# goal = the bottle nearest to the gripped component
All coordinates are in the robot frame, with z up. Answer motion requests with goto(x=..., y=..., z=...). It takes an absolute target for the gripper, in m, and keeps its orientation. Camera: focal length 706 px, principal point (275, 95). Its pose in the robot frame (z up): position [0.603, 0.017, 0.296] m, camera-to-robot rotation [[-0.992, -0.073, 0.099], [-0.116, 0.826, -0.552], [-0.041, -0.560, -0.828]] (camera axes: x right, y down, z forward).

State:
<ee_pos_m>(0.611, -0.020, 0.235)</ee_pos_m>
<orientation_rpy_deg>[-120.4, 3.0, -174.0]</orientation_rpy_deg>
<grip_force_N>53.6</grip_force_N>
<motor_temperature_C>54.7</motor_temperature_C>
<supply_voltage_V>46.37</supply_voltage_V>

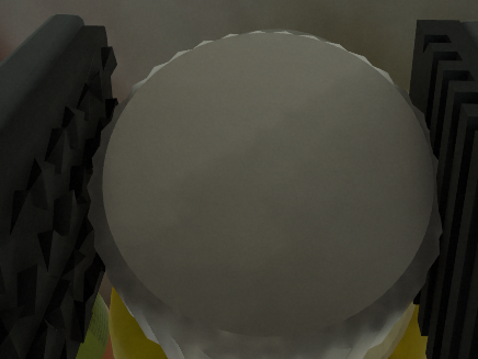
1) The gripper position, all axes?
(0.611, -0.020, 0.235)

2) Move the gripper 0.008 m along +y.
goto(x=0.611, y=-0.012, z=0.235)

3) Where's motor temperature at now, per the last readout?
54.7 C
